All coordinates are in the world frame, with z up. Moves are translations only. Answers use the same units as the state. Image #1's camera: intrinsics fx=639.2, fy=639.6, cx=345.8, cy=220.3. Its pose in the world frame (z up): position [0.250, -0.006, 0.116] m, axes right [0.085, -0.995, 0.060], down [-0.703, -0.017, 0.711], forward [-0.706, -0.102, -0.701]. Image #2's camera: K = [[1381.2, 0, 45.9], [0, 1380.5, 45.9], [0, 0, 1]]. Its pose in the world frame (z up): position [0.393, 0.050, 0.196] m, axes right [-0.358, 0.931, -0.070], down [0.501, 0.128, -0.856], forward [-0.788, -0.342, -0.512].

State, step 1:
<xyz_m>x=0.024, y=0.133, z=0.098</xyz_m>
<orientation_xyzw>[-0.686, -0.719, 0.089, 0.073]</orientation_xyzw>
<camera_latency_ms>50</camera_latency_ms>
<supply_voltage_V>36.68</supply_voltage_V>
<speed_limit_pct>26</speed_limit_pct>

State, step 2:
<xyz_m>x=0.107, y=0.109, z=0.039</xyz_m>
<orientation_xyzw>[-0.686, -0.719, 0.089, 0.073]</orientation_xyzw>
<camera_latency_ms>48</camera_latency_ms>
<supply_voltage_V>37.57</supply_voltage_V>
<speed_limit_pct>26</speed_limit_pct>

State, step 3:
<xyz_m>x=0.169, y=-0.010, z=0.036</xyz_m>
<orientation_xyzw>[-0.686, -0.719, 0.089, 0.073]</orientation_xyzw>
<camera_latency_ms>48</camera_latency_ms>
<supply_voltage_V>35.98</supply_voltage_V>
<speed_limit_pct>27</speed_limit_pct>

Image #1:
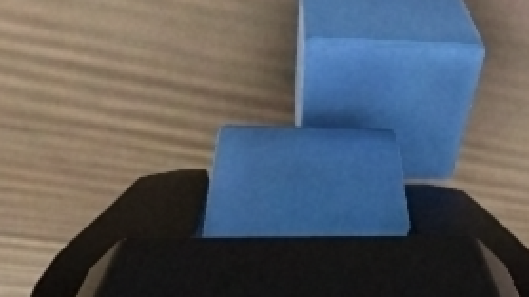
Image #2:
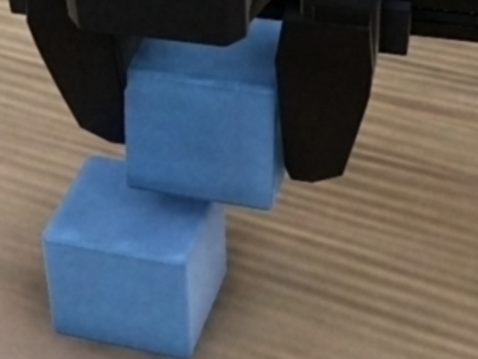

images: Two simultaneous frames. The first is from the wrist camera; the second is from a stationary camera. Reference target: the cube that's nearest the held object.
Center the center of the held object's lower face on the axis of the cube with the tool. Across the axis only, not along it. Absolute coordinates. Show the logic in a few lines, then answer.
Now at x=0.169, y=-0.010, z=0.036
Move by x=0.012, y=-0.013, z=0.000
x: 0.169 + 0.012 = 0.181
y: -0.010 - 0.013 = -0.023
z: 0.036 + 0.000 = 0.036
So: x=0.181, y=-0.023, z=0.036
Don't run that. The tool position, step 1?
x=0.024, y=0.133, z=0.098
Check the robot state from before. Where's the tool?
x=0.169, y=-0.010, z=0.036
